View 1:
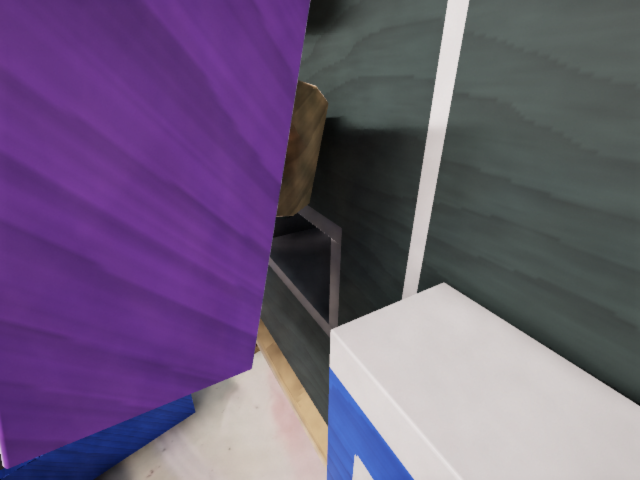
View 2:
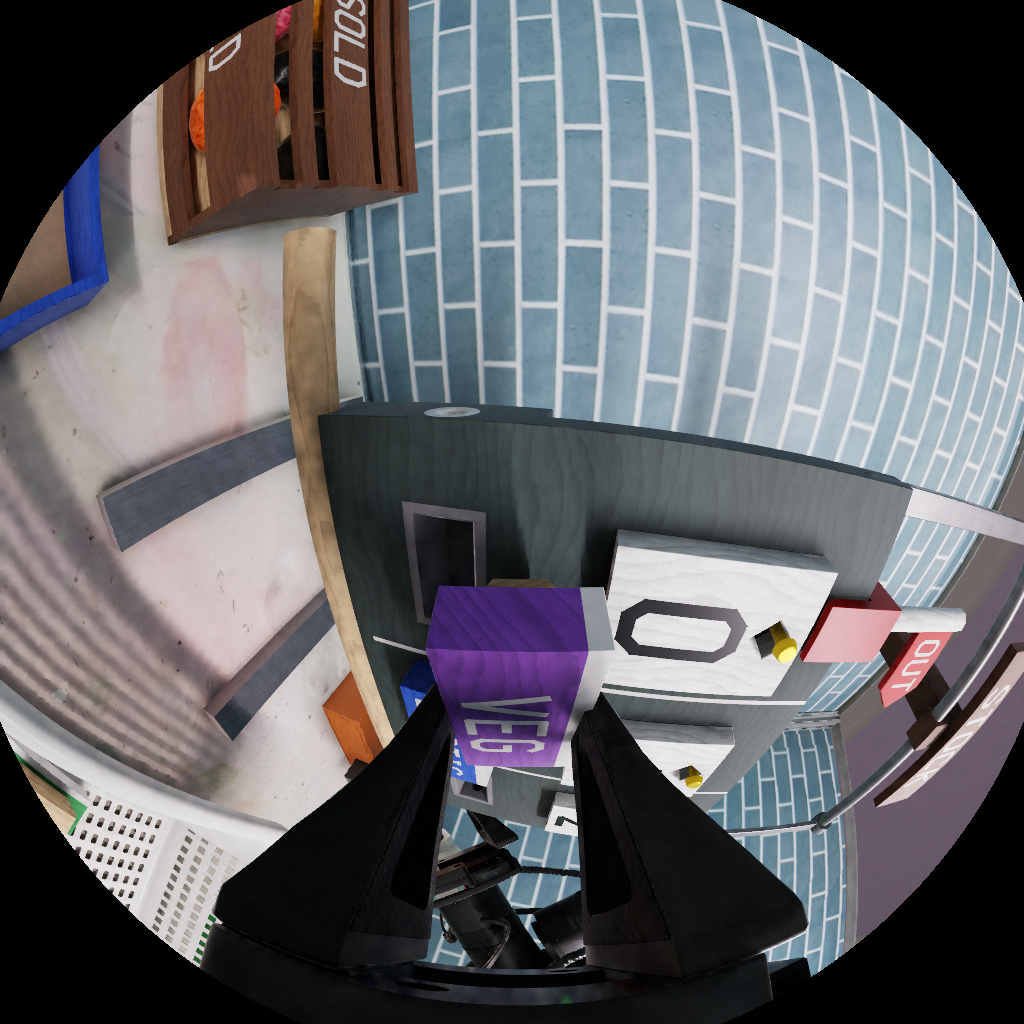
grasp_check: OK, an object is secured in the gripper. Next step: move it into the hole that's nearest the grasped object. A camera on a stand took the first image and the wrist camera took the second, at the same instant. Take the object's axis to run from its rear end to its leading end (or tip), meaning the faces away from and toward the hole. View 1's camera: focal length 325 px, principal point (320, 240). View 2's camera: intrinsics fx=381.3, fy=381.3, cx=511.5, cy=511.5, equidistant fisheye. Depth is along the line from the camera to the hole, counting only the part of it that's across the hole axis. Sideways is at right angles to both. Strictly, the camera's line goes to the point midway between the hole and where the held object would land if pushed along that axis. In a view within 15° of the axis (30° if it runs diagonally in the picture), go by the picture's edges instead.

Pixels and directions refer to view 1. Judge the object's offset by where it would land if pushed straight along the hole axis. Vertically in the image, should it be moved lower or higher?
Lower
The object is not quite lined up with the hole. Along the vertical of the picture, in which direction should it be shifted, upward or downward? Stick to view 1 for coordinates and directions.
Downward
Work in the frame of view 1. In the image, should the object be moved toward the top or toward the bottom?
Bottom
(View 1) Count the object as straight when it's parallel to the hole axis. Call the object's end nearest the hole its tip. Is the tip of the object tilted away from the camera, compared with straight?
Yes
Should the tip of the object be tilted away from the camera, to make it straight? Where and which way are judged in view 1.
No
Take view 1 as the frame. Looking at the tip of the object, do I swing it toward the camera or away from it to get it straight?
Toward
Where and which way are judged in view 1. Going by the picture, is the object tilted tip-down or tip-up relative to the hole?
tip-down
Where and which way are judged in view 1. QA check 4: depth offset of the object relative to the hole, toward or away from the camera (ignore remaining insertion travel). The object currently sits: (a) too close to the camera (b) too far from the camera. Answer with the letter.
a
